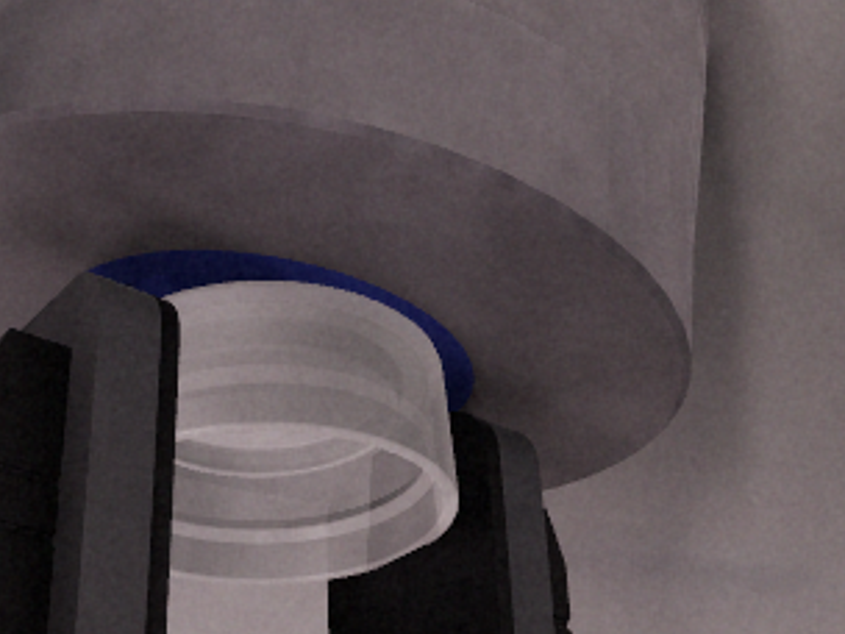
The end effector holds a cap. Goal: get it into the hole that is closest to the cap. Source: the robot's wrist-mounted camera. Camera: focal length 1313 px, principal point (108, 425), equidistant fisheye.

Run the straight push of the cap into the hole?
No. Tilt the cap's rear end 10 deg left and 7 deg farther from the camera, pivoting on its leading end. Move the cap 7 mm farther from the camera. Then guide it straight in.
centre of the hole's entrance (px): (261, 358)
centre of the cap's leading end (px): (260, 377)
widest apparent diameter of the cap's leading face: 361 px
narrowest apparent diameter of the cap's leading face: 182 px
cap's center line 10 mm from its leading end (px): (262, 482)
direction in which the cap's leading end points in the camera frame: [0.04, -0.89, 0.46]
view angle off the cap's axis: 60 deg
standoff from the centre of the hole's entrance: 5 mm
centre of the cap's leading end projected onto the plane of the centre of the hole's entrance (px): (270, 325)
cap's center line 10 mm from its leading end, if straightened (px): (240, 485)
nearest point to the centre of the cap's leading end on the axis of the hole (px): (252, 408)
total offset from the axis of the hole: 7 mm
